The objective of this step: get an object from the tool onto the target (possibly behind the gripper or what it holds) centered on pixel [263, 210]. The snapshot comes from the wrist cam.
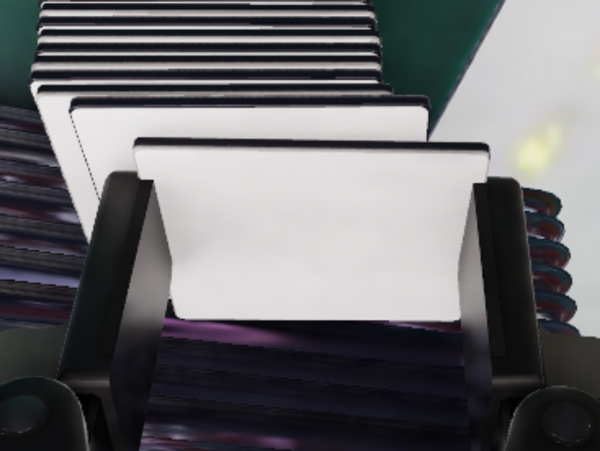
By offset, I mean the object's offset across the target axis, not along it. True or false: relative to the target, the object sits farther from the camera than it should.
True
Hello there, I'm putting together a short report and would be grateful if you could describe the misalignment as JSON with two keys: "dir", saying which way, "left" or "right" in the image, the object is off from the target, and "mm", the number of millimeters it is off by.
{"dir": "right", "mm": 8.1}
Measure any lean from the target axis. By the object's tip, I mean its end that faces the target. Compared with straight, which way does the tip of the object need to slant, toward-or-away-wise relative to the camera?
Away from the camera
